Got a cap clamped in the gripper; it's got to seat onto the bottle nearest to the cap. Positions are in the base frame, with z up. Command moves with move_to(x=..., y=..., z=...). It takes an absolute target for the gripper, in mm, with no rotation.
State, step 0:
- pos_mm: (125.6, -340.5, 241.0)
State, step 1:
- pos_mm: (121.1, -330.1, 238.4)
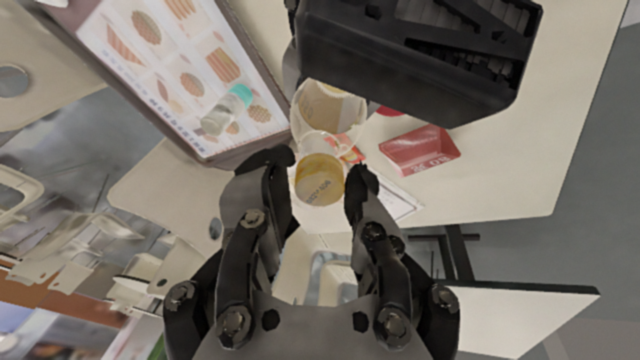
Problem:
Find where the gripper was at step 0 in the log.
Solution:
(125.6, -340.5, 241.0)

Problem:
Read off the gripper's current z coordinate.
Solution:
238.4 mm

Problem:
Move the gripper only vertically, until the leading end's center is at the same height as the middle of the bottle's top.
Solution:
move_to(x=121.1, y=-330.1, z=233.9)
